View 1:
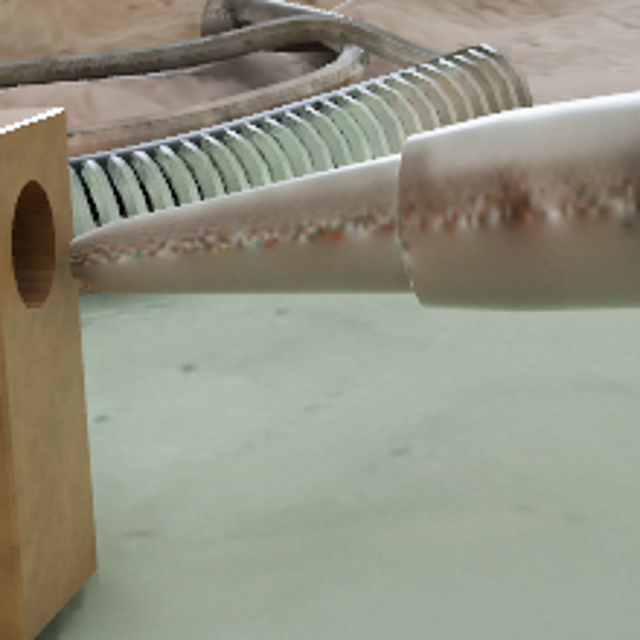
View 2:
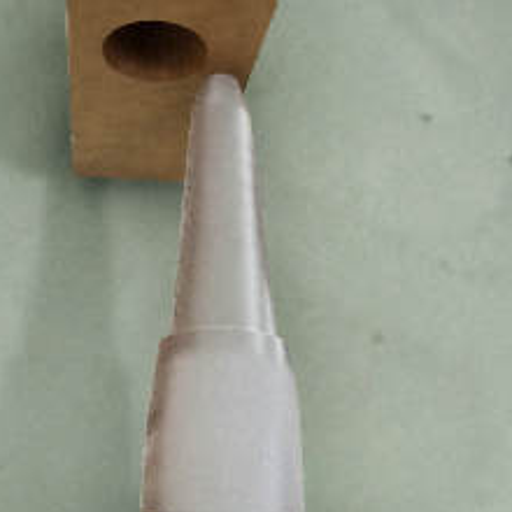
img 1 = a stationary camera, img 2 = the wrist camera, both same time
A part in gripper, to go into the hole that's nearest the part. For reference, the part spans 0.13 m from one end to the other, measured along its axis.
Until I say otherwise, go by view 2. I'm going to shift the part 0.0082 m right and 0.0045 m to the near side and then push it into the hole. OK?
Not yet. That move goes the wrong way. Tilt the part's tail end 6° to the far side, pivoting on its leading end. Shift the part 0.0082 m left and 0.0045 m to the near side. Then push it straight in.
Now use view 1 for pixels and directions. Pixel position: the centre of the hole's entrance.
[34, 245]
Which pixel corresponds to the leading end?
[77, 261]
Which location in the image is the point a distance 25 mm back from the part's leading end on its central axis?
[315, 233]
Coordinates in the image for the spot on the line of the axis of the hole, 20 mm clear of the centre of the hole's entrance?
[234, 241]
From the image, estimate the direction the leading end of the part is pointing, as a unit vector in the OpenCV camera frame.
[-0.94, 0.12, 0.32]
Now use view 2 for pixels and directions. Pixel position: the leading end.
[219, 85]
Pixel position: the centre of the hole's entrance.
[155, 53]
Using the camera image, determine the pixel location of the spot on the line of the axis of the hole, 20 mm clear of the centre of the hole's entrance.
[161, 216]
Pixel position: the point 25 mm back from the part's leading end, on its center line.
[220, 271]
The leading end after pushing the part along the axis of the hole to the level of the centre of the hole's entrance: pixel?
[219, 73]
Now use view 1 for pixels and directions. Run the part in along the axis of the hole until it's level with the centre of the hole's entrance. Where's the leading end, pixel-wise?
[63, 262]
